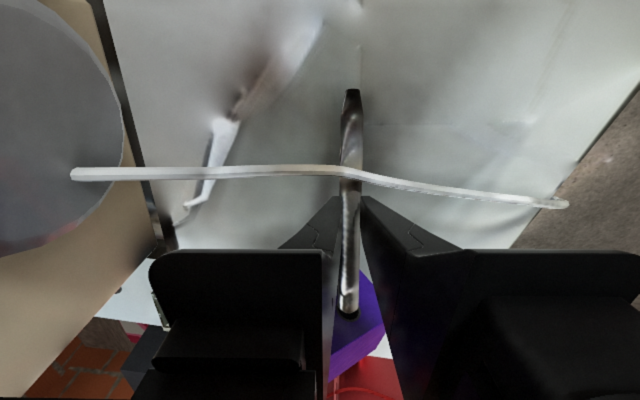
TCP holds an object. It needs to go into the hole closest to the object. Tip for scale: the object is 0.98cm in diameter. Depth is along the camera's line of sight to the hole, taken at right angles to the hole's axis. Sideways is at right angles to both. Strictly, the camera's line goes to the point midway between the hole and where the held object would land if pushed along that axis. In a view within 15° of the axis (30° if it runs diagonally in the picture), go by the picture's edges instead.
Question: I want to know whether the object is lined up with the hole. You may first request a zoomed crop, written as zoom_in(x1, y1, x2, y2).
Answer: zoom_in(280, 240, 410, 370)
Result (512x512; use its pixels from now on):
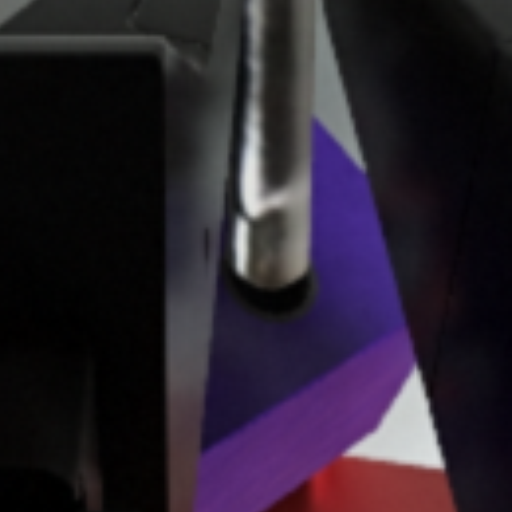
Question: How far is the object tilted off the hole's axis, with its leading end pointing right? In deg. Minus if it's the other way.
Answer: 19
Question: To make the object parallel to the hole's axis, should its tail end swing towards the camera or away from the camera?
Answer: towards
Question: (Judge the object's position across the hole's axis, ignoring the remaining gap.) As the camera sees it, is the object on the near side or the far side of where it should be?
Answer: the near side
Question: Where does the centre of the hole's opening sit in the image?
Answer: (269, 274)
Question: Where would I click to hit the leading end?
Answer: (267, 274)
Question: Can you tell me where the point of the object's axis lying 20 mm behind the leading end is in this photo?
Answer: (270, 122)
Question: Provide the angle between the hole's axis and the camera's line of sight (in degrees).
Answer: 36
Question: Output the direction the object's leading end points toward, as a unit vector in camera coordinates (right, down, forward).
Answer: [0.00, 0.99, 0.16]
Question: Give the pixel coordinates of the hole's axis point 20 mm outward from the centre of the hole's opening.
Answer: (309, 179)
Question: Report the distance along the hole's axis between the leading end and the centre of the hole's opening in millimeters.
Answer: 7 mm
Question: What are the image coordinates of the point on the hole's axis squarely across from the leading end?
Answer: (282, 243)
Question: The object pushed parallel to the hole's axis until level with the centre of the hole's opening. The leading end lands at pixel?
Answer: (254, 305)
